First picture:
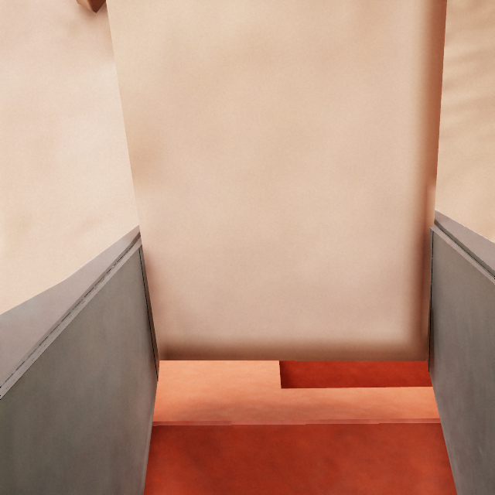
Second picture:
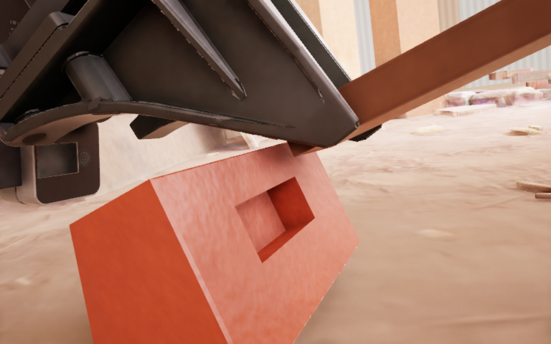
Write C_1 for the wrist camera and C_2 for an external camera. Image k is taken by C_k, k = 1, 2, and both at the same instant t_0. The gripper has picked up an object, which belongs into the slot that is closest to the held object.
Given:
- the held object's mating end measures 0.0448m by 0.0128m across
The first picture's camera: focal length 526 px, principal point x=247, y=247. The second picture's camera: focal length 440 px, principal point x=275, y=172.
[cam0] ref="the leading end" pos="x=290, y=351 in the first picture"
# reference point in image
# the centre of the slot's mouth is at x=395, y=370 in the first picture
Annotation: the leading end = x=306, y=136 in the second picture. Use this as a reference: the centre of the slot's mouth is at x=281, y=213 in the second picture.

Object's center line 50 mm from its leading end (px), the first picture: x=278, y=53
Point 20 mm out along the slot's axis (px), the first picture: x=396, y=278
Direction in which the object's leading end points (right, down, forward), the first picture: [0.05, 0.99, 0.12]
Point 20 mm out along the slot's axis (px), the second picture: x=334, y=188
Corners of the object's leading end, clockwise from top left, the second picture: x=277, y=120, x=316, y=119, x=329, y=148, x=293, y=157
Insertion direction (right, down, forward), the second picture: [-0.82, 0.41, 0.41]
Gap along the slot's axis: 0.0117 m
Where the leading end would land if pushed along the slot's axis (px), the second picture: x=280, y=149
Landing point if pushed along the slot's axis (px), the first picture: x=291, y=414
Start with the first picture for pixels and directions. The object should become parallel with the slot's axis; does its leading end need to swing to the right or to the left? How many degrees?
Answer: Left, 1°
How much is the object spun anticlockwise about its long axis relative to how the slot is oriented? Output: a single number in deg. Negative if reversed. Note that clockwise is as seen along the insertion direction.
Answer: -2
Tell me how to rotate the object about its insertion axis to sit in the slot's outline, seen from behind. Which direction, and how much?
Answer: Counterclockwise, 2 degrees
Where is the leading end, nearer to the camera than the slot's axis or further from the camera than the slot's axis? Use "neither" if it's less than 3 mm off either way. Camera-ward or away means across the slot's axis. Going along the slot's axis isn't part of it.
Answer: Nearer
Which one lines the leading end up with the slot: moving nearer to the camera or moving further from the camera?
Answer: Further
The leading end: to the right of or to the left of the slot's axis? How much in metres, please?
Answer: Left, 0.0199 m
